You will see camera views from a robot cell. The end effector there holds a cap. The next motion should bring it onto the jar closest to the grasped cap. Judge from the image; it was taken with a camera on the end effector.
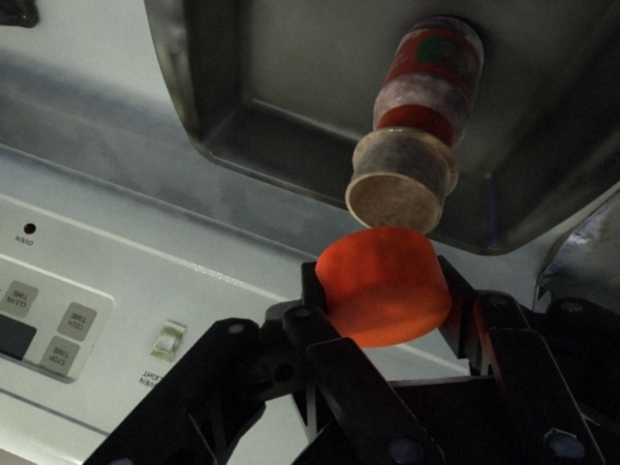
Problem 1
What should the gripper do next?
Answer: Swing the cap's rear end 24 degrees left and 5 degrees to the far side, pivoting on its leading end. Then guide it straight on.
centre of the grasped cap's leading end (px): (374, 264)
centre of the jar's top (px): (391, 207)
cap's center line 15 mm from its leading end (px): (382, 300)
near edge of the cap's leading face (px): (384, 226)
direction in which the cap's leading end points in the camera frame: [-0.10, -0.77, 0.63]
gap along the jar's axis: 28.1 mm
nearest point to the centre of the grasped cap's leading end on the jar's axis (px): (374, 264)
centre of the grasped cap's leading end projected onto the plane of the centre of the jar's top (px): (391, 208)
